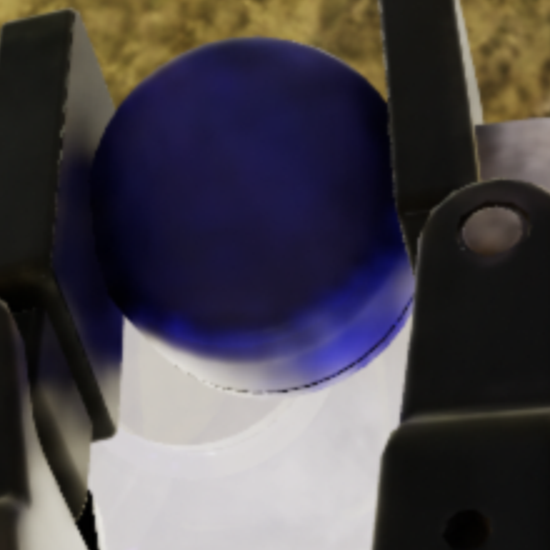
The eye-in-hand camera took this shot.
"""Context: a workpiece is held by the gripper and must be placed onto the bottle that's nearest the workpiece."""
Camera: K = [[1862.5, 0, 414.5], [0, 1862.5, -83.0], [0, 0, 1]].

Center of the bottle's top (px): [188, 309]
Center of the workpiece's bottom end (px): [278, 239]
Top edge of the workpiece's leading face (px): [285, 89]
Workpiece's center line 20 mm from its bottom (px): [238, 185]
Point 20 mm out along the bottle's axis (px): [173, 292]

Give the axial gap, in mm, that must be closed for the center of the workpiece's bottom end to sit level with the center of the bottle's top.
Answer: Can't tell exactly from nearly end-on: roughly 0 to 8 mm. A side view would settle it.
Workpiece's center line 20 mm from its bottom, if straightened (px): [274, 213]
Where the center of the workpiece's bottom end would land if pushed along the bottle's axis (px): [279, 245]

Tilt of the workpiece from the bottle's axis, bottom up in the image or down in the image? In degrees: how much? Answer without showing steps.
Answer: Down, 7°

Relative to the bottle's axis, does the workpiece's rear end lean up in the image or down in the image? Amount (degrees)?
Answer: Up, 7°

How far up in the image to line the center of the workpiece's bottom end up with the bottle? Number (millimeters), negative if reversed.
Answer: -6.4

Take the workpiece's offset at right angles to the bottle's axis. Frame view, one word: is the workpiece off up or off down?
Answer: up

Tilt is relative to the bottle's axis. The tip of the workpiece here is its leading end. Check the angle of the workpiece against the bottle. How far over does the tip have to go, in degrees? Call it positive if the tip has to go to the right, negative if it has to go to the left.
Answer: -9°

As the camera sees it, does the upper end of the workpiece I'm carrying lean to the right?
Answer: No
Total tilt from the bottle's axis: 12°
